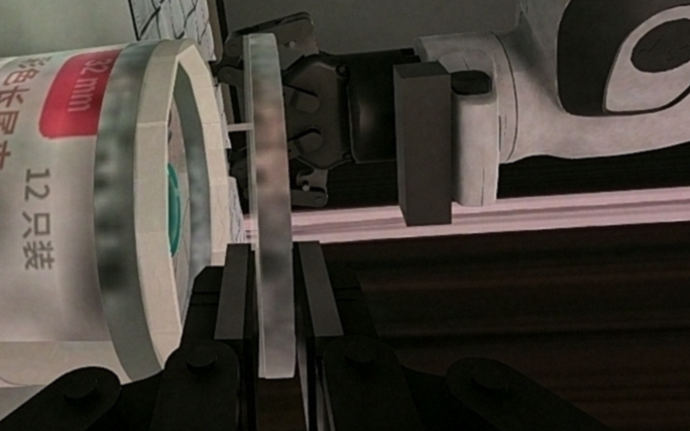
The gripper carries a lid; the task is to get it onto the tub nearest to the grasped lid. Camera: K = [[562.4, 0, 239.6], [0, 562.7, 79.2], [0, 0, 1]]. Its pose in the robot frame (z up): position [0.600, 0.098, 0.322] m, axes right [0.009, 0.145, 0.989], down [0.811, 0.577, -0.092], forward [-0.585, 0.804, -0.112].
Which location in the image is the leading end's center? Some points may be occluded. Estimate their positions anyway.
(251, 196)

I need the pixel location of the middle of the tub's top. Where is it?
(206, 203)

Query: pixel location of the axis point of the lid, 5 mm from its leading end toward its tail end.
(267, 195)

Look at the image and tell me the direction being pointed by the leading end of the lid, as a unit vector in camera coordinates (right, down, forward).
[-1.00, 0.05, 0.02]

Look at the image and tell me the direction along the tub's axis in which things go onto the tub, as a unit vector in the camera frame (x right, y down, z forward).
[-0.99, 0.09, 0.11]

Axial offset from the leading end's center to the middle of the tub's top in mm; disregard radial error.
12.8 mm

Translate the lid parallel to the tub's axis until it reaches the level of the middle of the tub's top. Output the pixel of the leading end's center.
(211, 198)

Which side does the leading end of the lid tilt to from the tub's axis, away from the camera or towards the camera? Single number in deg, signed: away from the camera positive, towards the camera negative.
-5.7

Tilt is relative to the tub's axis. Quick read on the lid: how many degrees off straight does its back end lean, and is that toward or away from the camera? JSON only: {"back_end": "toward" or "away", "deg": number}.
{"back_end": "away", "deg": 5.7}

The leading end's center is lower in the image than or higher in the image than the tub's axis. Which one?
higher

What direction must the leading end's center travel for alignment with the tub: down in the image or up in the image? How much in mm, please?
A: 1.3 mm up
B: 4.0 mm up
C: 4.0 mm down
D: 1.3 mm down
D

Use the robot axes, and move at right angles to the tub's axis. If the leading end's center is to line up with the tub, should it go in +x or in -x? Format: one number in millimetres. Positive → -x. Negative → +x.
-5.0

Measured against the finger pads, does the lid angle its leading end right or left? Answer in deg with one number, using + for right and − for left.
-89.0

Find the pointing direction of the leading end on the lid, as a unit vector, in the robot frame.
[0.02, -0.10, -0.99]

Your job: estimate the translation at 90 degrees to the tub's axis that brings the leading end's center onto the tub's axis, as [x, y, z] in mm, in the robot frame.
[5.0, -8.0, 0.0]

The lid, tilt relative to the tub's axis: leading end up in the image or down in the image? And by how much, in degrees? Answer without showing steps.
up, 1.4°

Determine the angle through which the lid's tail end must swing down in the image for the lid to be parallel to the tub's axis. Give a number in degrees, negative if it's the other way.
-1.4

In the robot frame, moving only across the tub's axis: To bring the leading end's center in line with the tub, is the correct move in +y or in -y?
-y

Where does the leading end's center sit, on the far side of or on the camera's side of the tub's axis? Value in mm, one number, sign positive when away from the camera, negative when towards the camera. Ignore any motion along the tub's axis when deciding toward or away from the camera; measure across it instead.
9.3

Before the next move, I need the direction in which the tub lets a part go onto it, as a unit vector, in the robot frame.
[0.00, 0.00, -1.00]

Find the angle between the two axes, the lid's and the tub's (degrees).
5.8°

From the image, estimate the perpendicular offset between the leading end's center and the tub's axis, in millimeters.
9.4 mm
